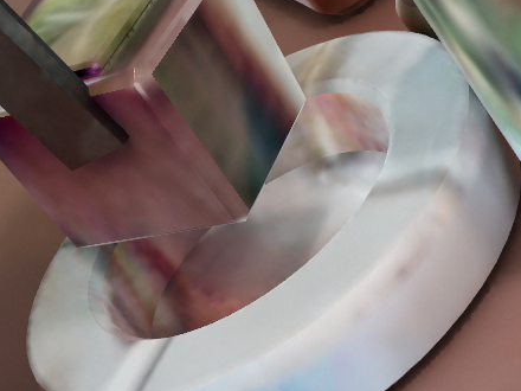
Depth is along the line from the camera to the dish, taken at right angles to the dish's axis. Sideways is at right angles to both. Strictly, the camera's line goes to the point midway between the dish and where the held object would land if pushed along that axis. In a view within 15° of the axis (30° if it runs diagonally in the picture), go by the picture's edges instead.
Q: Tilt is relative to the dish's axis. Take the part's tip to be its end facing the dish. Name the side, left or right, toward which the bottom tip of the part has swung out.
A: left
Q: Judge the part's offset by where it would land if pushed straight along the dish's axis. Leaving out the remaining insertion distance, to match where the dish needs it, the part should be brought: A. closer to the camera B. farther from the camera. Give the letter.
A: A
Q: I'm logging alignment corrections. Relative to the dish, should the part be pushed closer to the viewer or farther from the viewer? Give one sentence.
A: It should be pushed closer to the viewer.
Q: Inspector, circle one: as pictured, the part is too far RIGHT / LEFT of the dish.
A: Left
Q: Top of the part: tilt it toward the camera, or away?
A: Away
